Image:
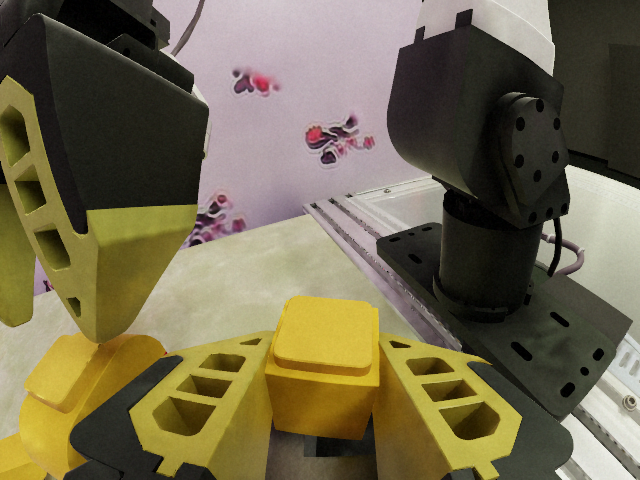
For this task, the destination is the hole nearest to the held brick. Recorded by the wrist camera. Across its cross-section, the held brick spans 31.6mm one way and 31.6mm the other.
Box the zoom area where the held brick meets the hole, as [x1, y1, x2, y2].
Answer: [180, 230, 430, 480]
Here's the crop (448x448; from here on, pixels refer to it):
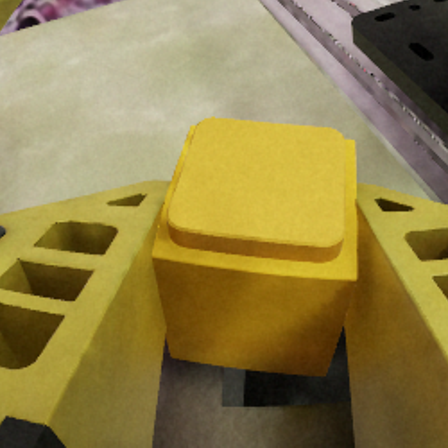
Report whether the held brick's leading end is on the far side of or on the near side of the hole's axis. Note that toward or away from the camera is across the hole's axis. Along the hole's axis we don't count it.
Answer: Far side
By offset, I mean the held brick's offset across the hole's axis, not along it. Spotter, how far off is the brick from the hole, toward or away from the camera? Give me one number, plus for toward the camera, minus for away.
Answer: -8.7 mm
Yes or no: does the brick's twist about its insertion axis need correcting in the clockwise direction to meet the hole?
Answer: No
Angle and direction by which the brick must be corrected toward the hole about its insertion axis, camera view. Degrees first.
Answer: 6° counterclockwise
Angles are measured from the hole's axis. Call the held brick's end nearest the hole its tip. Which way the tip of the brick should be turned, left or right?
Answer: It should be turned to the right.
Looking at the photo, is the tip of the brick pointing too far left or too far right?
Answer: It's pointing too far left.
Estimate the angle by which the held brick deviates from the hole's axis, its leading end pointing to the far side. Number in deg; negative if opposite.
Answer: +3
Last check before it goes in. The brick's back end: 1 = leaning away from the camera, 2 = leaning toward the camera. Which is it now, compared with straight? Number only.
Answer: 2
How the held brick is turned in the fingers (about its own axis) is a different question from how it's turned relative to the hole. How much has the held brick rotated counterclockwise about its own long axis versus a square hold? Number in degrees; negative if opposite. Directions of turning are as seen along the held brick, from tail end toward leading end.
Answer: -7
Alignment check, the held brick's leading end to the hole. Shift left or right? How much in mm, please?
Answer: Right, 7.5 mm
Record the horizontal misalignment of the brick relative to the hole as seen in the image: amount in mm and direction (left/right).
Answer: 7.5 mm left
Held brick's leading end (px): [257, 306]
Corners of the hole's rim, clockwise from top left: [230, 282], [368, 271], [385, 397], [221, 406]
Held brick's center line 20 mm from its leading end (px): [259, 256]
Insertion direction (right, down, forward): [0.15, 0.88, 0.45]
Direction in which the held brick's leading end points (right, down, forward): [-0.01, 0.88, 0.48]
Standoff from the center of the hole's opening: 3.1 mm
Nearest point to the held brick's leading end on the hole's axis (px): [299, 331]
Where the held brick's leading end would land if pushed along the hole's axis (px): [259, 313]
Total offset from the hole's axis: 11.4 mm
